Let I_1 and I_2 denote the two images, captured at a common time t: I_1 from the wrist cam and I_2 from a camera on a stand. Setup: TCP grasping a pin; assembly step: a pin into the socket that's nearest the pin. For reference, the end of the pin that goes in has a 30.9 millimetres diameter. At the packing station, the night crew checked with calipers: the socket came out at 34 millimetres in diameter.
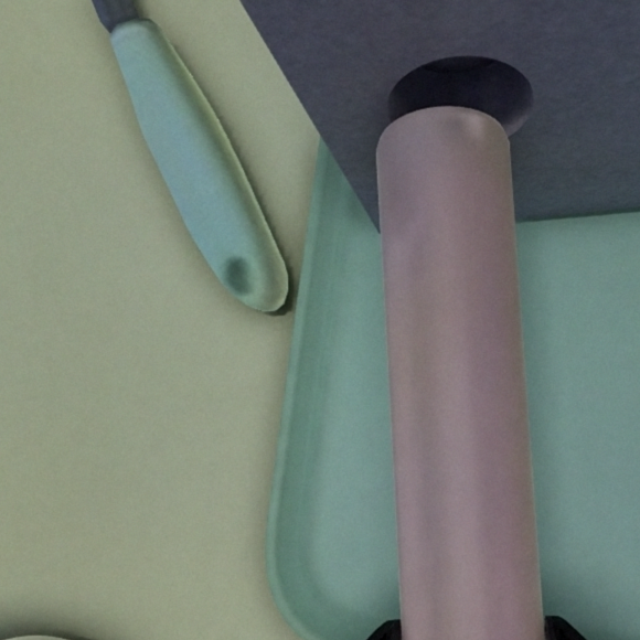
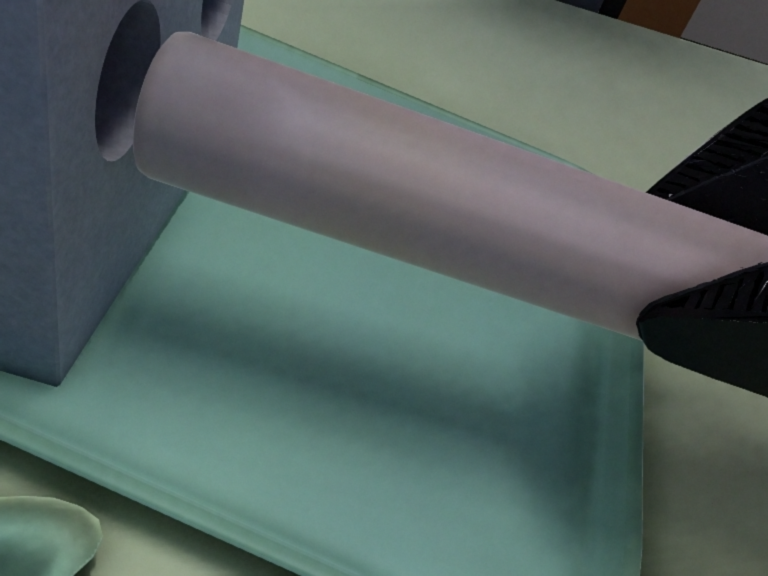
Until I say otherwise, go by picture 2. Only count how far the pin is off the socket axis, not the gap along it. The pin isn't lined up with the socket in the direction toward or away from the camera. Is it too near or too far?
Too near

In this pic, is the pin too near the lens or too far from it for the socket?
Too near

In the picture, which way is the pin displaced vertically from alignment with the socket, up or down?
Down

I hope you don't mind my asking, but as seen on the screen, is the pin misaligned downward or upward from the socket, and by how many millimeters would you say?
Downward, 2 mm
